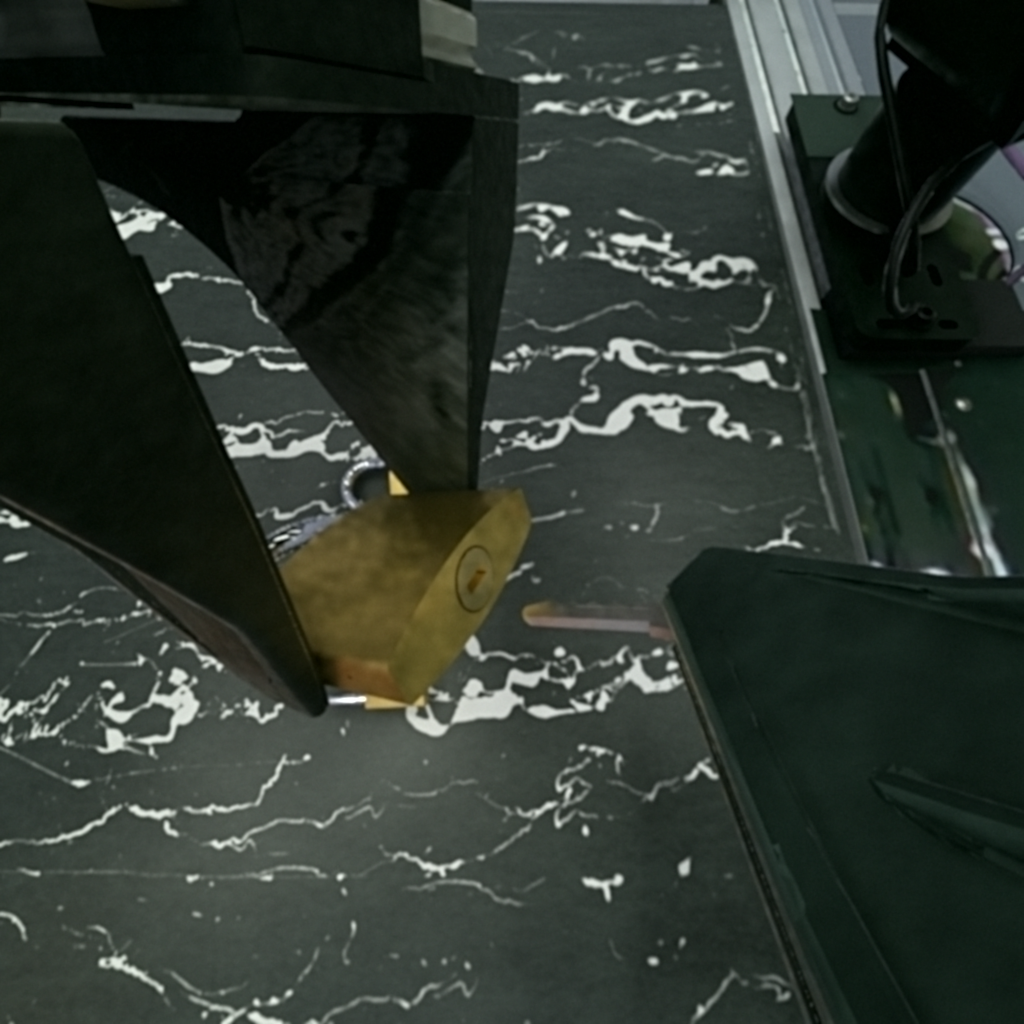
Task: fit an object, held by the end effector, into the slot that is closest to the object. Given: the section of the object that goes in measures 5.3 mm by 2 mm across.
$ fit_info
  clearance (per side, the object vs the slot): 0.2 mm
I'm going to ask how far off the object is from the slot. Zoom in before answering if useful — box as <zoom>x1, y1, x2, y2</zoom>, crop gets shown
<zoom>360, 380, 730, 750</zoom>
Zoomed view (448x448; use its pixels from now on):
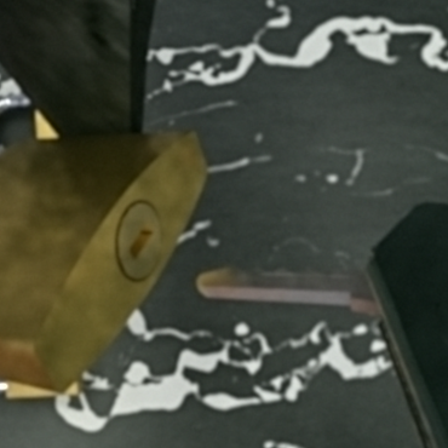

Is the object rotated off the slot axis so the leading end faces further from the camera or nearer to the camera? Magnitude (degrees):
Nearer, 1°

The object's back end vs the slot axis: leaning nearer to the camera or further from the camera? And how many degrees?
Further, 1°

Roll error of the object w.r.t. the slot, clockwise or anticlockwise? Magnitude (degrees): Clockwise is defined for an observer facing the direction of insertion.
Clockwise, 11°

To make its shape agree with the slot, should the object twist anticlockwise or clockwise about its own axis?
Anticlockwise

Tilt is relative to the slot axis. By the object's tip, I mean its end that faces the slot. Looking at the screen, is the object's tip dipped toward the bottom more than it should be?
Yes

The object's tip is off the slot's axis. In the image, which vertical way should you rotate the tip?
Up

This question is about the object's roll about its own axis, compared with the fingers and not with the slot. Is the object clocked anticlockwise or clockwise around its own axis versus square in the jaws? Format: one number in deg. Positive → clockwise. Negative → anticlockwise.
12

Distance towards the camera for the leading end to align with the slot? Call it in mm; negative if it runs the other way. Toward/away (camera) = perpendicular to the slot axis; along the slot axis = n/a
-0.7

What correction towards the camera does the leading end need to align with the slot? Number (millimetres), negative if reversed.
-0.7
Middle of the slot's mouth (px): (141, 240)
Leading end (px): (199, 283)
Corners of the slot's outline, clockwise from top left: (147, 220), (153, 232), (134, 261), (128, 249)
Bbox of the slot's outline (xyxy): [128, 220, 153, 261]
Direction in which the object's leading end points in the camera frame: [-0.88, 0.06, 0.47]
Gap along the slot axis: 10.4 mm
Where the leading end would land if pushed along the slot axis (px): (135, 277)
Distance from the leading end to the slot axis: 5.3 mm
